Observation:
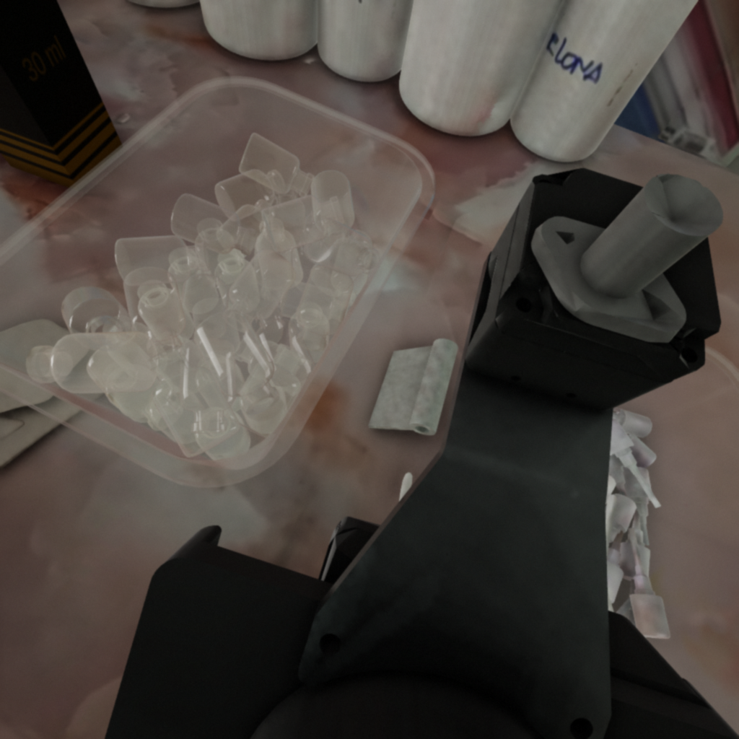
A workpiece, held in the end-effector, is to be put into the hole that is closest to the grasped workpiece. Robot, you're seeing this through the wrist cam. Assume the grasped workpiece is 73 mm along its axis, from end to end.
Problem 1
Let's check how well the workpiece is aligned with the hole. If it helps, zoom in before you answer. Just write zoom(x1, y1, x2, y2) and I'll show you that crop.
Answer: zoom(340, 410, 460, 530)
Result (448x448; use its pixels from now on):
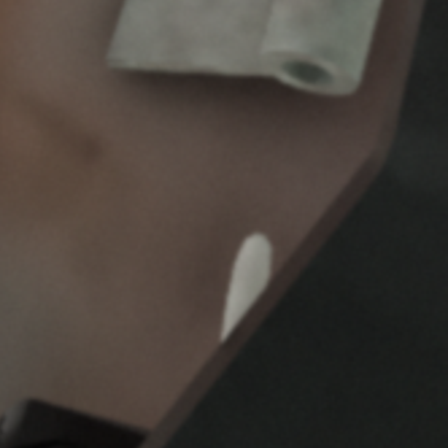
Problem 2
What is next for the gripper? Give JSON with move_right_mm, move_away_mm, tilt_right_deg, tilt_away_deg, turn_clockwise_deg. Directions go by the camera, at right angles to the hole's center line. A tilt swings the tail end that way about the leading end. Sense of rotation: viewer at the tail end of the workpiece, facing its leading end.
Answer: {"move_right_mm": 0.3, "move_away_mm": 0.1, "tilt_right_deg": -2, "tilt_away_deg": -1, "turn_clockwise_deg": 0}
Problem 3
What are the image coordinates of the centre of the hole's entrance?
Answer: (308, 73)
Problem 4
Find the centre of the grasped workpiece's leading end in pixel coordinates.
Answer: (260, 235)
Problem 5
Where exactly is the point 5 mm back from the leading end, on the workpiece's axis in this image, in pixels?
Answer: (250, 276)
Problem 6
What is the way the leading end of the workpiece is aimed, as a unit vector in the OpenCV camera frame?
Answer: [0.28, -0.86, 0.42]
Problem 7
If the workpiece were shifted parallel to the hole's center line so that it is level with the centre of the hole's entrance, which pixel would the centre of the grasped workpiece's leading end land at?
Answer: (306, 72)
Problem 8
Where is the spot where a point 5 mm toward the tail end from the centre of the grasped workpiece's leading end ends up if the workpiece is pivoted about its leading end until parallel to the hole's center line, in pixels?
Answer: (248, 276)
